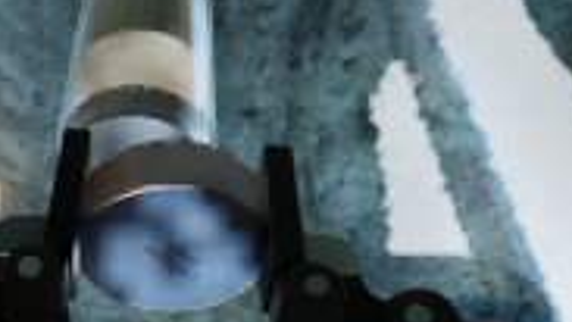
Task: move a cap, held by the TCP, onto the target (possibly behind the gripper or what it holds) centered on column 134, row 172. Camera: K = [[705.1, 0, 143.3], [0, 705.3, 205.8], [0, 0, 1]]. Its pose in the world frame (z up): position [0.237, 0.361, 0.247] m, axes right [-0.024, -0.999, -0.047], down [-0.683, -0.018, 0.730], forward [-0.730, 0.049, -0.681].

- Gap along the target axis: 18.7 mm
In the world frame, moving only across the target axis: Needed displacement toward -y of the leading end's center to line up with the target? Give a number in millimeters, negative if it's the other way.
-10.1
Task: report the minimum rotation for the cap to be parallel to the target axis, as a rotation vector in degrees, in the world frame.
[0, -1, 0]
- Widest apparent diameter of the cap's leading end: 190 px
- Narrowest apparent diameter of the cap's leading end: 130 px
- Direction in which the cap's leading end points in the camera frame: [0.04, -0.72, 0.69]
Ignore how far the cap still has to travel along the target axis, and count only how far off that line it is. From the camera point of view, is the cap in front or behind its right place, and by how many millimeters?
In front, 6.5 mm
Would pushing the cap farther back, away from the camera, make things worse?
No
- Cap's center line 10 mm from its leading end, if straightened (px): (170,240)
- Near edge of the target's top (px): (136,113)
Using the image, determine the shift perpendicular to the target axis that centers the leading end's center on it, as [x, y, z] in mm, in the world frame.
[-6.0, 10.1, 0.0]
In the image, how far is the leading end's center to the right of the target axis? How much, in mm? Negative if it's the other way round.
9.8
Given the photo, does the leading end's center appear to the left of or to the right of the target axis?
Right
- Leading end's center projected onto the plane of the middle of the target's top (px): (173,156)
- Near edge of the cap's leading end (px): (177,136)
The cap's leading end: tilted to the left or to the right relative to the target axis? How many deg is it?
Left, 0.3 degrees
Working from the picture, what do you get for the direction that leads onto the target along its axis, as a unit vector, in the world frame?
[0.00, 0.00, -1.00]
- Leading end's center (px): (171,209)
